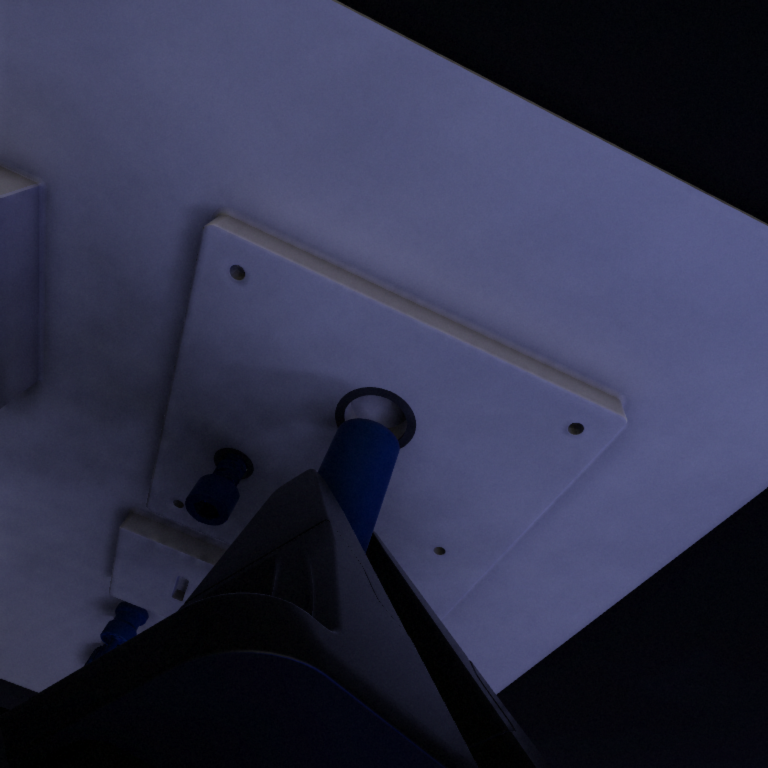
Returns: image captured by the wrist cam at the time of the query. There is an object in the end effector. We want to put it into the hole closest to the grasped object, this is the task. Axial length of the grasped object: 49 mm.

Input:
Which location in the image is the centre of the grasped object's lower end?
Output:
[368, 440]
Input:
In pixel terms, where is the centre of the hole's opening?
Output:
[375, 421]
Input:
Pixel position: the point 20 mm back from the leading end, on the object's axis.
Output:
[342, 506]
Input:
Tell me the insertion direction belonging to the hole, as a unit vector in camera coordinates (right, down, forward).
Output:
[0.17, -0.55, 0.82]
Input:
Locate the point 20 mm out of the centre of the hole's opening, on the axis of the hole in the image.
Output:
[359, 472]
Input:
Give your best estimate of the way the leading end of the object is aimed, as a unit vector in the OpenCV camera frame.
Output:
[0.26, -0.64, 0.72]
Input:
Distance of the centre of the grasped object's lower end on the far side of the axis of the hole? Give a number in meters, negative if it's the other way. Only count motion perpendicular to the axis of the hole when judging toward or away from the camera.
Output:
-0.0032
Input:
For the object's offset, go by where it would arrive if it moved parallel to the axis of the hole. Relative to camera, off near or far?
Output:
Near
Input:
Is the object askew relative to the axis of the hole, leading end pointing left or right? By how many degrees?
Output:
Right, 3.5°
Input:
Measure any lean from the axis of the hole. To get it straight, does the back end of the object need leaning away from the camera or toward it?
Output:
Toward the camera
